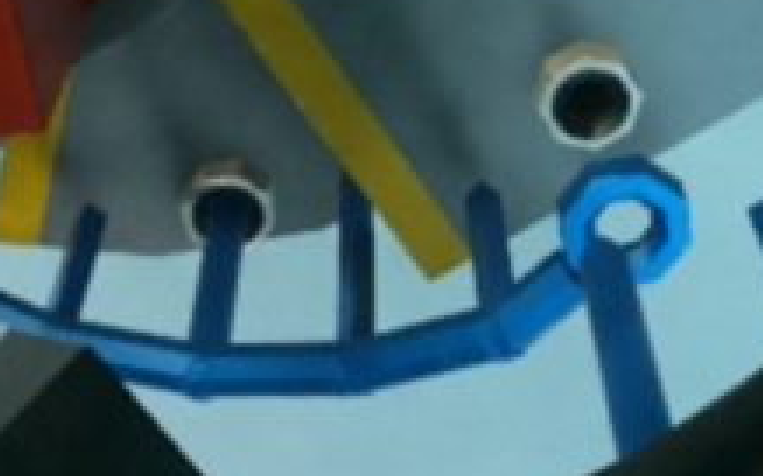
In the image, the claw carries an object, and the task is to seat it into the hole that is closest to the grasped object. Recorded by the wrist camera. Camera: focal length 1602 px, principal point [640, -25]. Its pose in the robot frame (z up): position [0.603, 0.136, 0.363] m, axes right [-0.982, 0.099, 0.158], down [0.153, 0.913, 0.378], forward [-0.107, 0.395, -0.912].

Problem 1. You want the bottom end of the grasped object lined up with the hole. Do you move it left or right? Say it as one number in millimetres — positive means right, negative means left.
+3.5

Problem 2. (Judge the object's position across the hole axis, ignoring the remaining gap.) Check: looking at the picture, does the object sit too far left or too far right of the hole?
Too far left

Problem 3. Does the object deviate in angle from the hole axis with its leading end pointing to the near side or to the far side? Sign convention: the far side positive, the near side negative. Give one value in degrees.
+0.3

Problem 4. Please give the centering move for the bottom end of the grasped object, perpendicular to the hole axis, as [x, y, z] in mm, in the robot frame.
[-3.9, 3.3, 0.0]

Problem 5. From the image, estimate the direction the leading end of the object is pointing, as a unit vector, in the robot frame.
[-0.01, 0.00, -1.00]

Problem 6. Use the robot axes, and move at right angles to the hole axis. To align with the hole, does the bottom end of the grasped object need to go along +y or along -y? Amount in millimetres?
3.3 mm +y

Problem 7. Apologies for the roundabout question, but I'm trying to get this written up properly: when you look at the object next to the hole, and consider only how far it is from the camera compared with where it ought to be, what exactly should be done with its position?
Move it farther from the camera

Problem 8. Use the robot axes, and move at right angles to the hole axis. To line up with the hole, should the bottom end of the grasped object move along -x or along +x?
-x

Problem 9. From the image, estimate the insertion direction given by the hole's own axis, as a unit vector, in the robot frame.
[0.00, 0.00, -1.00]
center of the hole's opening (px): [626, 231]
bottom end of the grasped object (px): [600, 245]
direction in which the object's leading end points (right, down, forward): [-0.15, -0.38, 0.91]
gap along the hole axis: 7.1 mm
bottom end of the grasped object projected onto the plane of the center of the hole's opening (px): [592, 214]
